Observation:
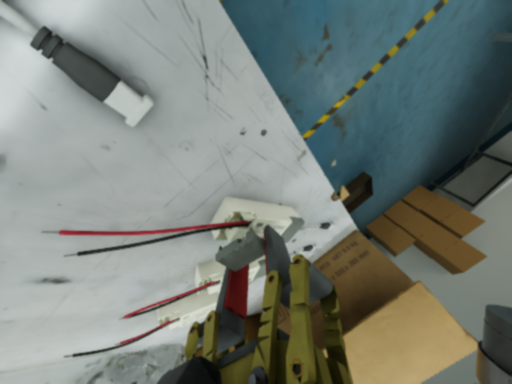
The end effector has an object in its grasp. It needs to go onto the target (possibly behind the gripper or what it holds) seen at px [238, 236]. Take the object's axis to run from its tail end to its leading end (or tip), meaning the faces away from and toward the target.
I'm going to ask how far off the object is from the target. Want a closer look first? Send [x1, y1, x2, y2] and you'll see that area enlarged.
[200, 180, 300, 280]
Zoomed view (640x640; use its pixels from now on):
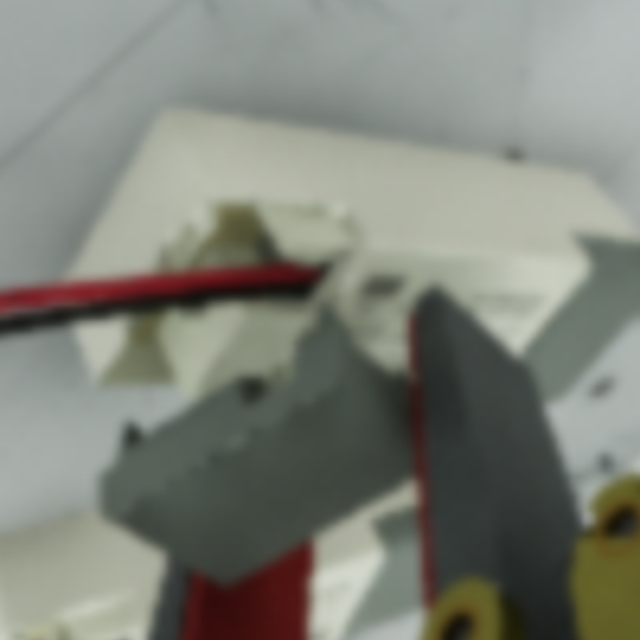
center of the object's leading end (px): (267, 395)
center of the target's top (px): (248, 360)
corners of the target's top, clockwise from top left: (243, 314), (312, 315), (253, 401), (184, 405)
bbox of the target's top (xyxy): [184, 314, 312, 405]
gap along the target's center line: 8.2 mm
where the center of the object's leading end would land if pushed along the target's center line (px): (246, 351)
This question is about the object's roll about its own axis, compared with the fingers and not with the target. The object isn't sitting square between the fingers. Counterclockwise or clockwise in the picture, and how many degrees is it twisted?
Clockwise, 8°
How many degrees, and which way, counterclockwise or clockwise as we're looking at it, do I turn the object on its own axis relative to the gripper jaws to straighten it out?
8 degrees counterclockwise
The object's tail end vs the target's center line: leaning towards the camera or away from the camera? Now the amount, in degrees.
towards, 11 degrees
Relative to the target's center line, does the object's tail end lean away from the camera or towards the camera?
towards
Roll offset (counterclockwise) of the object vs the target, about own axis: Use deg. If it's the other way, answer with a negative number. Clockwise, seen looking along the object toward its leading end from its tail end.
-25
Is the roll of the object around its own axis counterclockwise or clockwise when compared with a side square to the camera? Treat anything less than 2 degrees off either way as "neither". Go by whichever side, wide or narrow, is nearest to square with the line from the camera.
counterclockwise
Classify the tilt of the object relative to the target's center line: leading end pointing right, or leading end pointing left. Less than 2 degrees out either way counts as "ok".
right
